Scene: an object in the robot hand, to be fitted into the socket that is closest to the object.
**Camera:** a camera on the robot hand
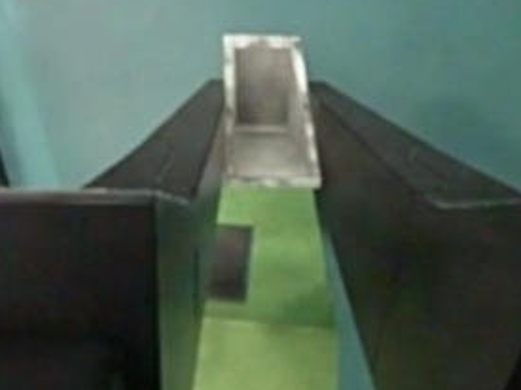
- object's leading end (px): (264, 161)
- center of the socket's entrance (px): (208, 255)
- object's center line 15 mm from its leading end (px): (266, 97)
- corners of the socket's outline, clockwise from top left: (183, 223), (250, 228), (242, 299), (154, 291)
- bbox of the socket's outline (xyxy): [154, 223, 250, 299]
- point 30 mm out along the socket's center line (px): (209, 139)

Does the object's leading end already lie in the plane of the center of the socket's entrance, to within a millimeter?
no
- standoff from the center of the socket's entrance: 27 mm
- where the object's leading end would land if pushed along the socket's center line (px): (262, 273)
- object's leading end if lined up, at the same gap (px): (209, 150)
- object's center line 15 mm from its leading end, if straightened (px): (265, 96)

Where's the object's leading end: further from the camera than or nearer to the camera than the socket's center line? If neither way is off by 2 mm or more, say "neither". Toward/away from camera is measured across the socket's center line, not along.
nearer

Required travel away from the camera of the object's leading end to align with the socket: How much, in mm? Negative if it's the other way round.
7

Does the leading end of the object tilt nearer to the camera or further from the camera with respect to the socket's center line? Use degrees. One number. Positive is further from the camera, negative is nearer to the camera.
1

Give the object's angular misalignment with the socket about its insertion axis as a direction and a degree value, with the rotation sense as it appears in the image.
anticlockwise 8 deg

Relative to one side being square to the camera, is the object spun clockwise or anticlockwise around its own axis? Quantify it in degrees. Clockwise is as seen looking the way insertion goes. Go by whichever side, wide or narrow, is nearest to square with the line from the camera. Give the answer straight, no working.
7° anticlockwise
